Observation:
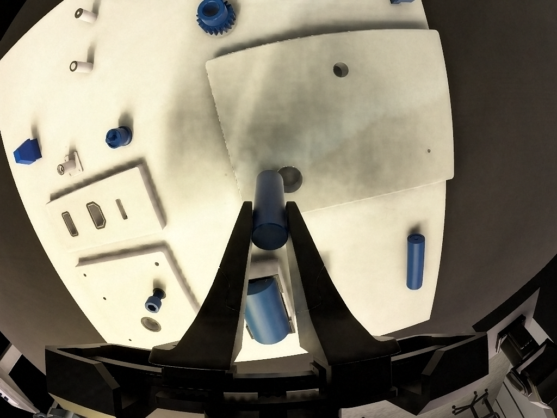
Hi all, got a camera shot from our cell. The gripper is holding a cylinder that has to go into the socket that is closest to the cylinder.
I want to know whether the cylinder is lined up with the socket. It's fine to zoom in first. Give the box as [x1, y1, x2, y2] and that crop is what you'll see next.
[200, 140, 330, 270]
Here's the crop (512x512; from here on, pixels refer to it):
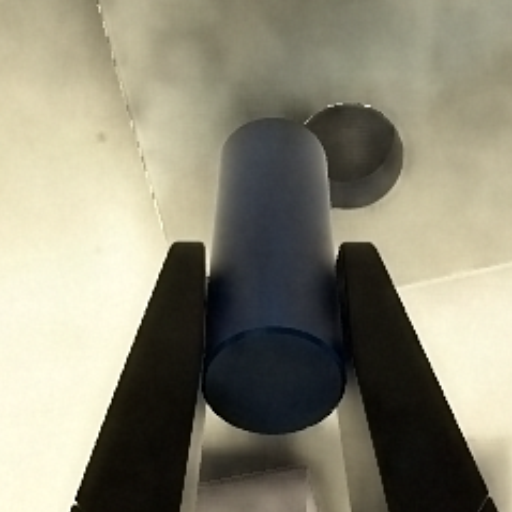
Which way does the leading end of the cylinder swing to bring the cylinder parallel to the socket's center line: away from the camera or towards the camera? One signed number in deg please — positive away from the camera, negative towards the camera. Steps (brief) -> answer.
If it were straight, the cylinder would be seen about 17° from end-on
It's seen about 30° from end-on
Its back end leans 30 - 17 = 13° away from the camera, so its leading end points towards the camera
Answer: +13
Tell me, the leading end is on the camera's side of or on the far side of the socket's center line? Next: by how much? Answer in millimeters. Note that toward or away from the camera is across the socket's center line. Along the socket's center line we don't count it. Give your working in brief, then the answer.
Leading end at x=272, y=164, socket at x=348, y=156
Gap along the axis ≈ 3.7 mm
Pushed straight in, it lands at x=272, y=157
Its miss has a component of 5.9 px towards the camera
Scale that way ≈ 6.26 px/mm
Offset = 5.9 / 6.26 = 0.9 mm
Answer: camera's side, 0.9 mm
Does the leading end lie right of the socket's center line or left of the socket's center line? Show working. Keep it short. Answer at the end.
Leading end at x=272, y=164, socket at x=348, y=156
Gap along the axis ≈ 3.7 mm
Pushed straight in, it lands at x=272, y=157
Its miss has a component of 75.7 px left
Scale that way ≈ 6.53 px/mm
Offset = 75.7 / 6.53 = 11.6 mm
Answer: left
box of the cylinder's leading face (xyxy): [218, 116, 326, 209]
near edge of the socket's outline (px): x=345, y=103
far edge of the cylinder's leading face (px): x=277, y=209
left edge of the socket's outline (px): x=293, y=161
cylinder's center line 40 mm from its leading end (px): x=273, y=333
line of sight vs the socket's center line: 17°
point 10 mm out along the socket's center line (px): x=352, y=176
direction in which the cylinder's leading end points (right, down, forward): [-0.03, -0.58, 0.81]
